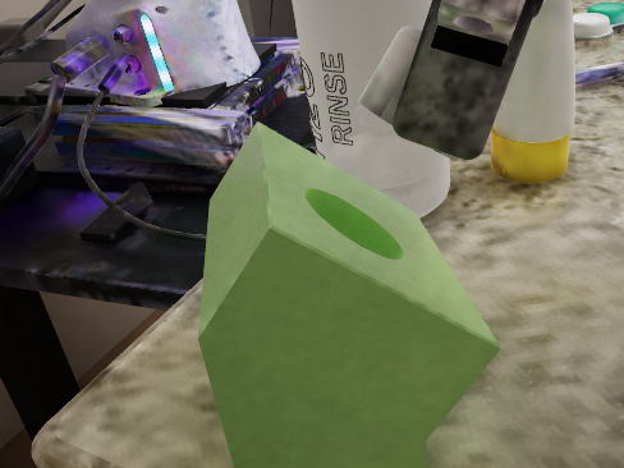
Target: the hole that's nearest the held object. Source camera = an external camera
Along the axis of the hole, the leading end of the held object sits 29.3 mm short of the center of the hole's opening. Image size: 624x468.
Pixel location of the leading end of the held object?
[408, 130]
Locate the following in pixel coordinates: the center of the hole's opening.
[354, 223]
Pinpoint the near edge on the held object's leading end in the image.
[405, 133]
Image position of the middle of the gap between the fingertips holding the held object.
[436, 144]
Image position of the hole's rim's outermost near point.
[345, 236]
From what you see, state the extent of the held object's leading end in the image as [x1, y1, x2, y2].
[358, 100, 458, 161]
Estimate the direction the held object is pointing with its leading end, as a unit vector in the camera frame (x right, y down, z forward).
[-0.50, 0.83, 0.24]
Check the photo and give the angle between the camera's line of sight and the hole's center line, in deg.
75 deg
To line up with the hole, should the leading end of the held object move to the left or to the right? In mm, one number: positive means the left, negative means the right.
-2.1
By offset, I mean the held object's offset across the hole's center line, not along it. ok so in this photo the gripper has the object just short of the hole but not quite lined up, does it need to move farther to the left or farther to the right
farther to the right
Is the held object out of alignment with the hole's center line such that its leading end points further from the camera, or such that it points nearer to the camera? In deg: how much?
nearer, 2 deg
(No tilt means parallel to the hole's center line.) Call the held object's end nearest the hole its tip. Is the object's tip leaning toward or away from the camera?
It's leaning toward the camera.
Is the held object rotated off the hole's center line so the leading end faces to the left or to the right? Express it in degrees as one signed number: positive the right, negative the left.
+3
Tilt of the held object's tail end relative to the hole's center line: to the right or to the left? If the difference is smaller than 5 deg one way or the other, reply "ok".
ok
